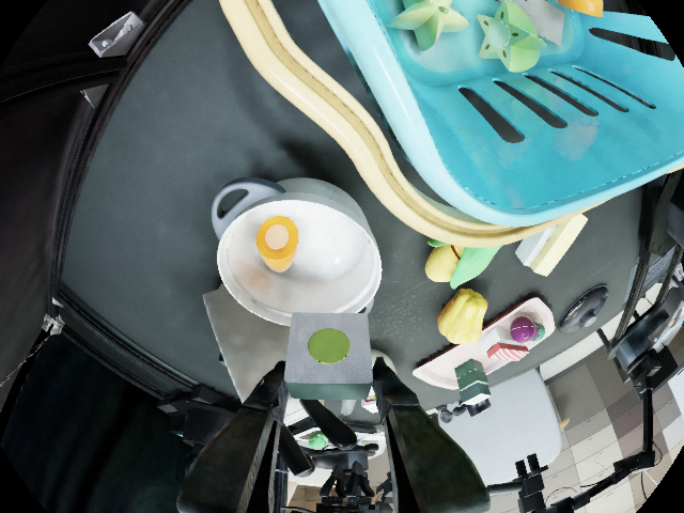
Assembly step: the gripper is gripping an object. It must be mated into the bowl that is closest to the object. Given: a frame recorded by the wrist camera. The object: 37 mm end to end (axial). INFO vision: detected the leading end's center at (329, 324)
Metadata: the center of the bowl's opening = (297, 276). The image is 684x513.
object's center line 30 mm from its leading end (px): (328, 378)
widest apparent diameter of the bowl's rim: 161 px
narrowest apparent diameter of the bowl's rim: 121 px
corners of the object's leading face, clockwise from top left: (292, 311), (367, 312), (363, 335), (296, 334)
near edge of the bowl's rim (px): (302, 202)
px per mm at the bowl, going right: 1.4
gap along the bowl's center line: 51.7 mm
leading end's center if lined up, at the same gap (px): (287, 338)
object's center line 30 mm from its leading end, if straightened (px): (328, 377)
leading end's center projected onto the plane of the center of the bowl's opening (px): (331, 261)
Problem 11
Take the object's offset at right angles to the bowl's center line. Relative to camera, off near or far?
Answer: Near
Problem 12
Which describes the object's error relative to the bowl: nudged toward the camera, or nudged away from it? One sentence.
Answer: It's nudged toward the camera.
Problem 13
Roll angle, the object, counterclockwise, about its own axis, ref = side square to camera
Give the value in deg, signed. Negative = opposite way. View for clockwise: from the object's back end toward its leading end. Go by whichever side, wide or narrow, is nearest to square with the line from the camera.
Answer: +1
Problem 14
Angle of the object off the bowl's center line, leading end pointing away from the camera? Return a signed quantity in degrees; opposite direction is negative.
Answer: -2
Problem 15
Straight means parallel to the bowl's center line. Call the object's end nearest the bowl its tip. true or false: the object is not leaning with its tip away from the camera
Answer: true
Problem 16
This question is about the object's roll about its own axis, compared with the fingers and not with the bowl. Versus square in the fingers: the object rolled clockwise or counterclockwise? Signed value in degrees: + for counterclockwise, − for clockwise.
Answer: 0
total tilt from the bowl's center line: 2 degrees
